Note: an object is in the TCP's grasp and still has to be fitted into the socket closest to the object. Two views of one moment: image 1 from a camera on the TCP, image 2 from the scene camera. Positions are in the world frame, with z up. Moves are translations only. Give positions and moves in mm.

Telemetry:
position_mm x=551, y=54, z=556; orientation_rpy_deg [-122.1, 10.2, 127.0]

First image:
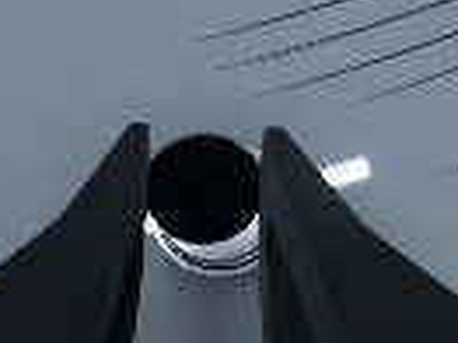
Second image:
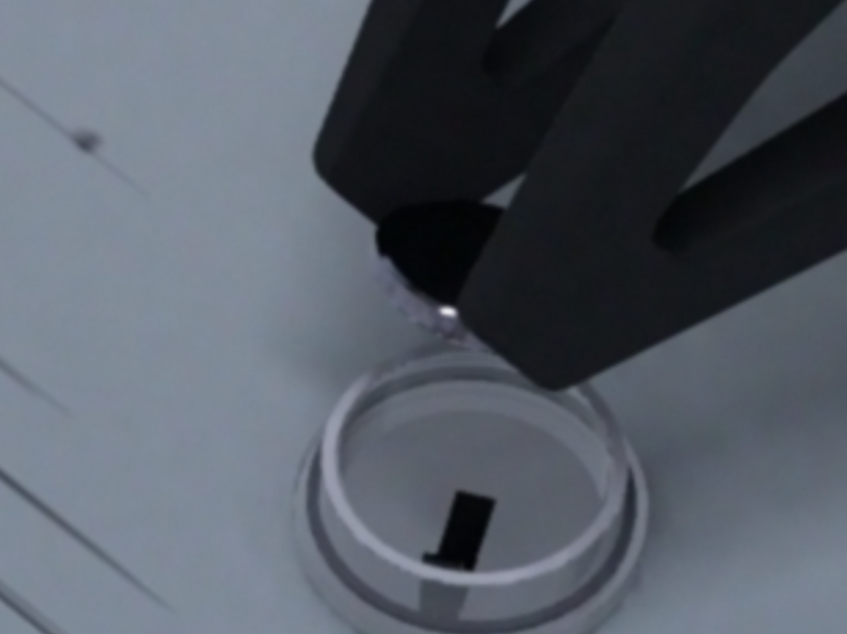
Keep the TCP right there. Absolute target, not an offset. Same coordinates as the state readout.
x=551, y=54, z=556
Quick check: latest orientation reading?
[-122.1, 10.2, 127.0]
